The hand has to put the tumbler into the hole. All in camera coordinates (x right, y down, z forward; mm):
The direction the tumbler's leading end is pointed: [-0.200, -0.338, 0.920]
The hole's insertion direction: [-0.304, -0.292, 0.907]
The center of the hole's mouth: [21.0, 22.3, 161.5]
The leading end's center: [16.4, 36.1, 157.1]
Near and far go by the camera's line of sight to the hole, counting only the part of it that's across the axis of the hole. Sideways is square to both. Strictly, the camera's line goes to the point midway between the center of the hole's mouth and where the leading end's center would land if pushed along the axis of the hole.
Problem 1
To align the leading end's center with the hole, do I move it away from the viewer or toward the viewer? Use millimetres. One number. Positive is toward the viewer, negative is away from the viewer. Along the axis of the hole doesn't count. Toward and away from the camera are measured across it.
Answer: 4.9

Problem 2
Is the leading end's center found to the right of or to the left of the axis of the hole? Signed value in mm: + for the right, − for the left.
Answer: -12.9

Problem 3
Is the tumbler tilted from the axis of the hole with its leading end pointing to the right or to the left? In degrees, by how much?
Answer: Right, 6 deg
